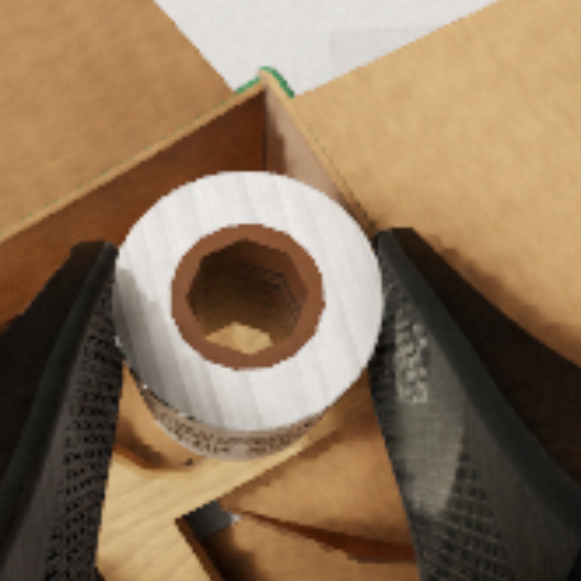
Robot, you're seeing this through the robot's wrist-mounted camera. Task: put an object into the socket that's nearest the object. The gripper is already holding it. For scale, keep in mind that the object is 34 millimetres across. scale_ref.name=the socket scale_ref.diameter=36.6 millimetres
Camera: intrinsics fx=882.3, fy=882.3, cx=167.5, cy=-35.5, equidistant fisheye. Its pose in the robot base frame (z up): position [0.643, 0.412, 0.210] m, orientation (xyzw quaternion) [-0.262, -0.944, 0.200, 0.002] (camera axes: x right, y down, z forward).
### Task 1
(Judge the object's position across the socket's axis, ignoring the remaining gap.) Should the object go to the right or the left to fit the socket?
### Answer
It should go to the left.
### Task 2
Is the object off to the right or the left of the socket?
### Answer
It's off to the right.
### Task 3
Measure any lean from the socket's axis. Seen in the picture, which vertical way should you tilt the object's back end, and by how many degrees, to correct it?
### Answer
Down, 15°
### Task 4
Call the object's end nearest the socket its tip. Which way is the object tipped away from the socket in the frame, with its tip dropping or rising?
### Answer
dropping
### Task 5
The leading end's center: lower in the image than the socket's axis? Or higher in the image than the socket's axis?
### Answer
higher
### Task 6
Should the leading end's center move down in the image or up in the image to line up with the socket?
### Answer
down
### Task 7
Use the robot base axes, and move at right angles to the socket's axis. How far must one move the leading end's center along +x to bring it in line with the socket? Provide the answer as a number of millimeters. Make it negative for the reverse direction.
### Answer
+18.1
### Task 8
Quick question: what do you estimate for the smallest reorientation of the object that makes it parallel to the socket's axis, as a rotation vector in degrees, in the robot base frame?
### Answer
[-11, 10, 0]
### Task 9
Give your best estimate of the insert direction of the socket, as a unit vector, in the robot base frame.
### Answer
[0.00, 0.00, -1.00]
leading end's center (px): [237, 365]
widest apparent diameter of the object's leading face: 199 px
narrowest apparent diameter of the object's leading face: 188 px
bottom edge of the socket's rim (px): [168, 477]
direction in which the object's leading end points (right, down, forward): [0.05, 0.60, 0.80]
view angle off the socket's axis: 8°
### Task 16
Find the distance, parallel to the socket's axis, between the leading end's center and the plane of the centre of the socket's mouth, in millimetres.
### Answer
Hard to tell when looking along the axis: probably 28 to 49 mm. A side view would help.
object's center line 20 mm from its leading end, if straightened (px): [234, 373]
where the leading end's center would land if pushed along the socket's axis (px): [242, 353]
